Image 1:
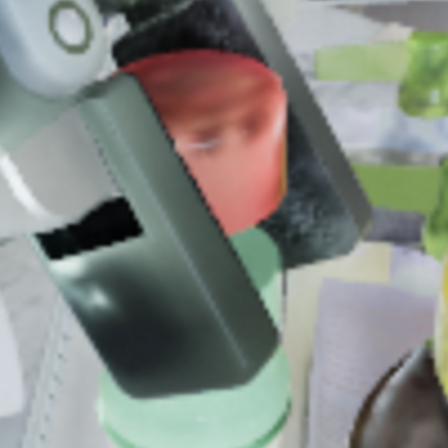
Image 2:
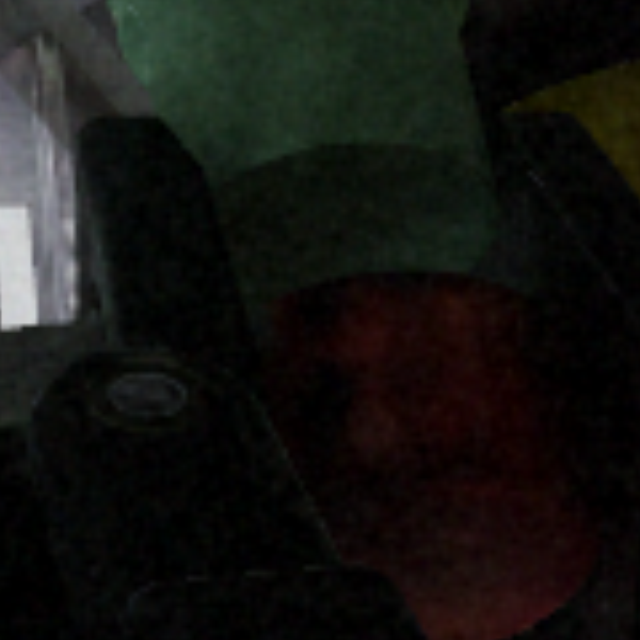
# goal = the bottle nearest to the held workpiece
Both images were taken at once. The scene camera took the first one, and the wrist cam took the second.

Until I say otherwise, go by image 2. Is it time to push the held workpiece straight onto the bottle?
Not yet. Swing the held workpiece's rear end 2.4 deg away from the camera, pivoting on its leading end. Then push it straight on.
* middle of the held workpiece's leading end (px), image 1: (191, 188)
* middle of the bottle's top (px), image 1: (193, 259)
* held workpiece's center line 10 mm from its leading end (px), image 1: (185, 114)
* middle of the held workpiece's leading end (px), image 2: (370, 377)
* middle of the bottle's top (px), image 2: (338, 238)
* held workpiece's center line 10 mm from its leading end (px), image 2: (402, 523)
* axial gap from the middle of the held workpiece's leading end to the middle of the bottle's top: 10.4 mm
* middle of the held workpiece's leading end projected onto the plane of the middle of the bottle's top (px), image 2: (341, 237)
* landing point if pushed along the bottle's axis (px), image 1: (193, 258)

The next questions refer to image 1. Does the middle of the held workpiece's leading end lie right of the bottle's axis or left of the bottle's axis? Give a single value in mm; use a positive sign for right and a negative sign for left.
0.0
